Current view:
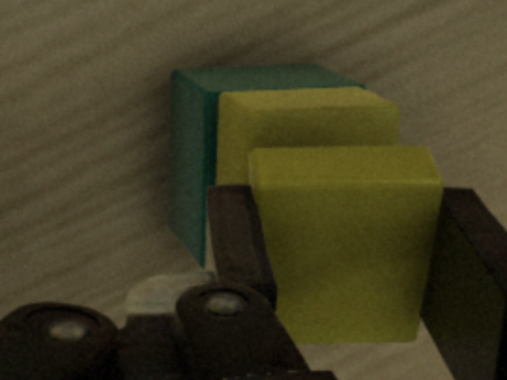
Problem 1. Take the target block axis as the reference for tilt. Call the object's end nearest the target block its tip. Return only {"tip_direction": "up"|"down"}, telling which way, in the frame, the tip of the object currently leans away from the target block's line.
{"tip_direction": "up"}
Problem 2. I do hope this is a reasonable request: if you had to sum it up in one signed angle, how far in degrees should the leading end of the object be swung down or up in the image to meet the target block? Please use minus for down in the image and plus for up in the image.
-18°
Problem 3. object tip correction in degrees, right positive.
-13
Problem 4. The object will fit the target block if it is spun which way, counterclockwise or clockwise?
clockwise
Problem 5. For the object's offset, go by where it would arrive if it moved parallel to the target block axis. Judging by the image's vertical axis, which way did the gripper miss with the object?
Down
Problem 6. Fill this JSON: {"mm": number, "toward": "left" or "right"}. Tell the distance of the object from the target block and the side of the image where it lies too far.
{"mm": 2.5, "toward": "left"}
